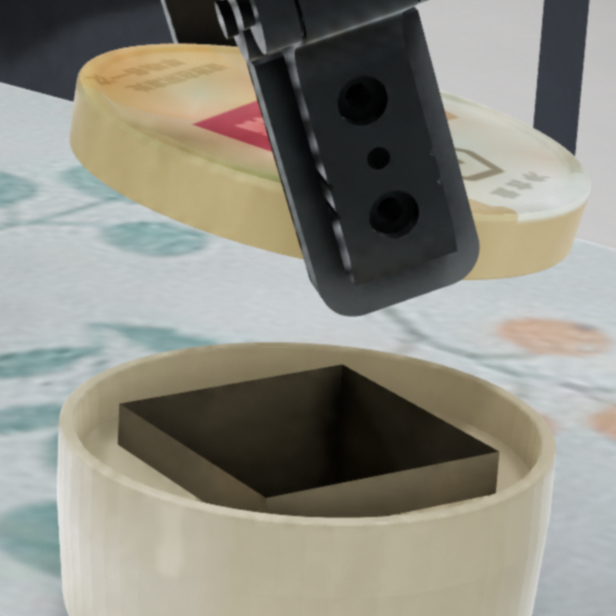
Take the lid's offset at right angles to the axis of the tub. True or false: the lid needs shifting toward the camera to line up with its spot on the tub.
True

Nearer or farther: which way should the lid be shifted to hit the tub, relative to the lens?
Nearer

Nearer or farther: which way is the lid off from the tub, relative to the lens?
Farther

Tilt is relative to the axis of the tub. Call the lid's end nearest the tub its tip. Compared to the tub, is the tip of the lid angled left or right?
Left.

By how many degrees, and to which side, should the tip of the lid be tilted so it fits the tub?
9.0° to the right

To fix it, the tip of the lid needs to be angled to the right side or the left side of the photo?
It needs to be angled to the right side.
